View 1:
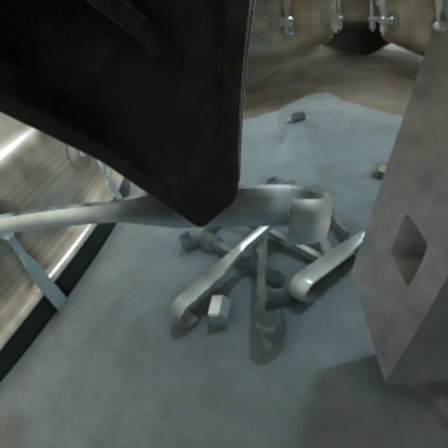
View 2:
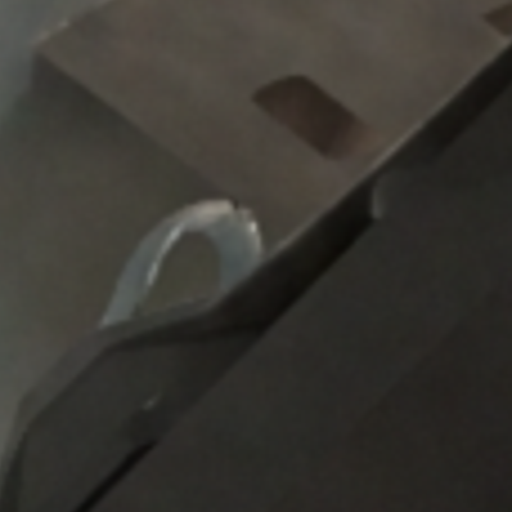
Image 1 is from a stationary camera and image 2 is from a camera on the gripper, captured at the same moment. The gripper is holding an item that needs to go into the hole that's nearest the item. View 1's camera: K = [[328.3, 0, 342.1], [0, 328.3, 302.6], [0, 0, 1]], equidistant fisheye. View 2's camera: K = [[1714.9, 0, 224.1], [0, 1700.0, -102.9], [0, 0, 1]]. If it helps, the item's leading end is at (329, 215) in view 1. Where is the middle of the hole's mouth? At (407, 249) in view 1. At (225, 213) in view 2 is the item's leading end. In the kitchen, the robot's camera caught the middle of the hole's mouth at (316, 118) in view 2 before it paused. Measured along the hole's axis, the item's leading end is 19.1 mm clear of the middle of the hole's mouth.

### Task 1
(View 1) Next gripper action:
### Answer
Swing the item's tail end 4° toward the top of the picture, pivoting on its leading end. Roll it 9° clockwise, as seen from its tail end. Shift the item 6 mm toward the bottom of the picture and 4 mm toward the viewer. Then slide it straight in.
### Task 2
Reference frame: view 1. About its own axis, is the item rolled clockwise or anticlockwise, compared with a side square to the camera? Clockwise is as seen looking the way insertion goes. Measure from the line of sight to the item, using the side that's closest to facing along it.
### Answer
clockwise
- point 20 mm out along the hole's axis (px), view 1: (327, 240)
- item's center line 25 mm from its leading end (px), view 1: (219, 213)
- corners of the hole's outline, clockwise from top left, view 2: (243, 94), (298, 70), (391, 143), (333, 163)
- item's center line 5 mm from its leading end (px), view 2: (206, 250)
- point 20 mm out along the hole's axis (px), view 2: (249, 253)
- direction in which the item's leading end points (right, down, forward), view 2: [0.43, -0.75, 0.50]
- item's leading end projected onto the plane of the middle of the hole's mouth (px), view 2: (291, 83)
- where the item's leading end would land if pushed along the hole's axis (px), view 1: (403, 225)
